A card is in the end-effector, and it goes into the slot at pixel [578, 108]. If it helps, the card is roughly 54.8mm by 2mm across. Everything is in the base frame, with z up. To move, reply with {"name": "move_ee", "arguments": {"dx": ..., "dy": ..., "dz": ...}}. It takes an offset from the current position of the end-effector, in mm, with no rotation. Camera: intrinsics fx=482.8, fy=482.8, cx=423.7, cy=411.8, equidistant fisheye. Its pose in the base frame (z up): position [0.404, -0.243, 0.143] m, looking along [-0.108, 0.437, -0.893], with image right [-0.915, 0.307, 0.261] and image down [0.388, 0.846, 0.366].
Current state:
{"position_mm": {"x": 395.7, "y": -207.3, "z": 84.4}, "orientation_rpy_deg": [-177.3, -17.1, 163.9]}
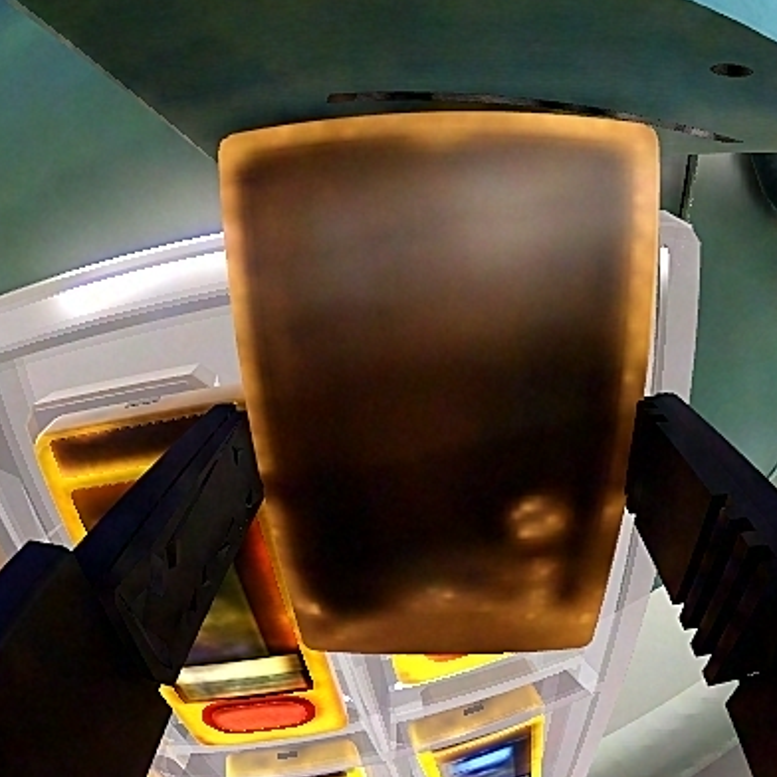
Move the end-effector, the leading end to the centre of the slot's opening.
{"name": "move_ee", "arguments": {"dx": -18.0, "dy": 3.3, "dz": 2.2}}
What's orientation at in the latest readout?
[-177.3, -17.1, 163.9]
